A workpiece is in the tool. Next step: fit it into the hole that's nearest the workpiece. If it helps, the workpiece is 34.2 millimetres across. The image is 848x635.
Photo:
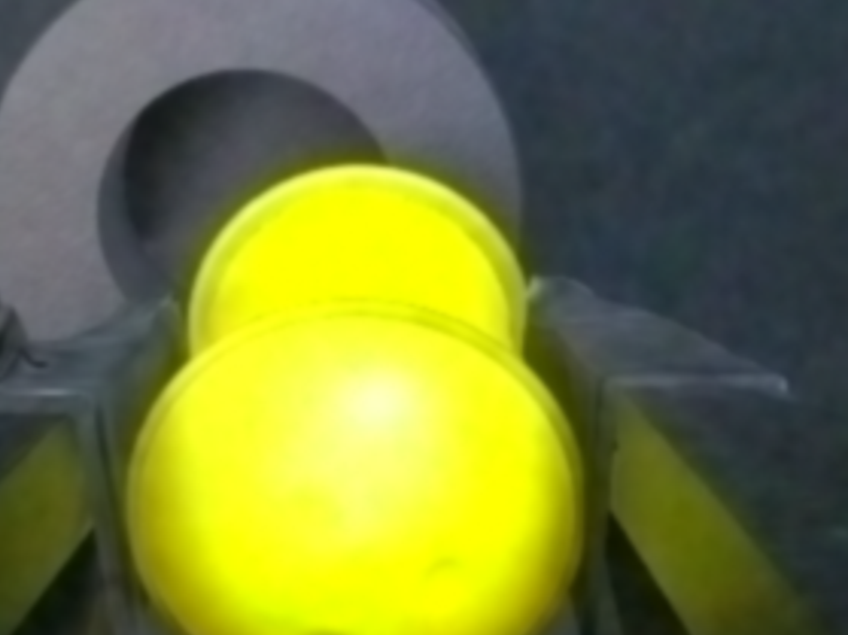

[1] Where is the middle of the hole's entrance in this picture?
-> (246, 219)

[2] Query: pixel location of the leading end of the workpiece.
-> (360, 331)

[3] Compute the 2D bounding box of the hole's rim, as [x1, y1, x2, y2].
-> [97, 68, 398, 361]

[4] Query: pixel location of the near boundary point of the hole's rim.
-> (268, 70)

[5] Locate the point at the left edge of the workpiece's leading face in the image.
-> (190, 305)

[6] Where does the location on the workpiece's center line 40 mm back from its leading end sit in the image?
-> (356, 516)

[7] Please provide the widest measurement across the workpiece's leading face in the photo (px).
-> 342 px

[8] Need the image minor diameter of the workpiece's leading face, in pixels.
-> 322 px

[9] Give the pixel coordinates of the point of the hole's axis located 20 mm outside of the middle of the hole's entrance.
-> (230, 268)

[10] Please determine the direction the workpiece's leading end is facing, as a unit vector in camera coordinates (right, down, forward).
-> [-0.04, -0.37, 0.93]

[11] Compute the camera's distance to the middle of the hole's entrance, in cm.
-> 16.2 cm

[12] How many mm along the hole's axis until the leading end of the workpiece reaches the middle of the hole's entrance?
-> 30 mm

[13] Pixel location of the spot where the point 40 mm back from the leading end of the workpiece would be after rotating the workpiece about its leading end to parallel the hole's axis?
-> (359, 520)

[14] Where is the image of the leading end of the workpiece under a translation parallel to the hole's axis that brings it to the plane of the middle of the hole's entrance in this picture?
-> (360, 247)

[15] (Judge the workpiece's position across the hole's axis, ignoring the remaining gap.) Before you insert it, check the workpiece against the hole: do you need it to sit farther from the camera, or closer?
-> Closer

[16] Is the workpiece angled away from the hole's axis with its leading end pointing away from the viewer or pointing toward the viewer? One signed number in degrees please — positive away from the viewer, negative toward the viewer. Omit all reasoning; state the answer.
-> 0

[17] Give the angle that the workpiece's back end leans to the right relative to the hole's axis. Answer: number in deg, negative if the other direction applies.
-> 0

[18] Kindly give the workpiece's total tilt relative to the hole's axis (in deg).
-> 1°
